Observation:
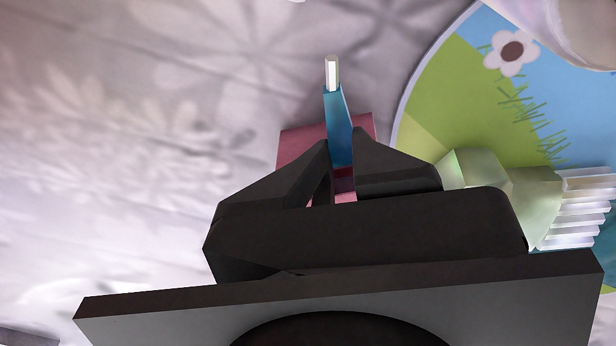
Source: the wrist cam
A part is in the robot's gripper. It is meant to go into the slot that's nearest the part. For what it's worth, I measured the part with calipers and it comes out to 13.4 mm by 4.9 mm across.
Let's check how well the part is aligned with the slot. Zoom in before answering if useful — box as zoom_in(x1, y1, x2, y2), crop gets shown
zoom_in(250, 50, 400, 200)
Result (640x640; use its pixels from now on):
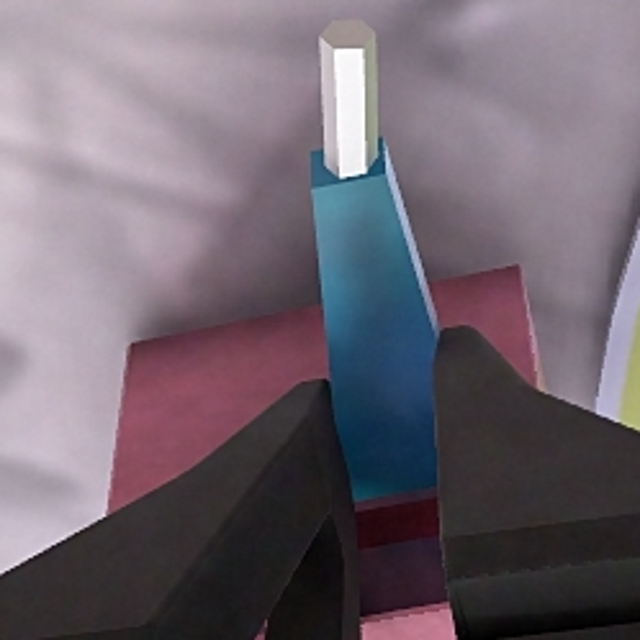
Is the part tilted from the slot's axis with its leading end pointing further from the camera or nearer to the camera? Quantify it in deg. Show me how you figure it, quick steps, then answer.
Leading end at (409, 477)
50 mm back along its center line: (335, 60)
If it were straight, that would be at (284, 19)
The difference has a component of 45.0 px nearer to the camera
At about 5.46 px/mm, that's 45.0 / 5.46 = 8.2 mm
Its rear end leans asin(8.2 / 50) = 9° that way, so its leading end points further from the camera
Final answer: further, 9°
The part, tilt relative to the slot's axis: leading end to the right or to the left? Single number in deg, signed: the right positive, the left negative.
-3
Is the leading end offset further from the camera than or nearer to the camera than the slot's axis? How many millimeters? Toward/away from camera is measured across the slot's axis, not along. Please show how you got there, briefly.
Leading end at (409, 477), slot at (418, 519)
Gap along the axis ≈ 2.3 mm
Pushed straight in, it lands at (413, 495)
Its miss has a component of 24.7 px further from the camera
Scale that way ≈ 6.43 px/mm
Offset = 24.7 / 6.43 = 3.8 mm
Final answer: further, 3.8 mm
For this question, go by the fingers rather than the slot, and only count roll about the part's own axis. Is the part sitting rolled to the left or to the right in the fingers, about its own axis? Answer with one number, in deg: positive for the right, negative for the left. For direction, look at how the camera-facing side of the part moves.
1
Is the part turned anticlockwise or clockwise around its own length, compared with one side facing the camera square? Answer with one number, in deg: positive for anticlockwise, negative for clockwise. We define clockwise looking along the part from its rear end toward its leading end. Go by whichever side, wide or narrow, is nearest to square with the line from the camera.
-5
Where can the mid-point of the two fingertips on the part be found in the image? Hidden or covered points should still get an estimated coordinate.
(396, 412)
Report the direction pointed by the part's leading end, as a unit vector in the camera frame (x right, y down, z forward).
[0.18, 0.65, 0.74]
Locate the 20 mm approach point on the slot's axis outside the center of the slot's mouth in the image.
(374, 356)
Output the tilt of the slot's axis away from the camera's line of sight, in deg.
51°
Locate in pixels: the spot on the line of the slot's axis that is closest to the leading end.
(414, 501)
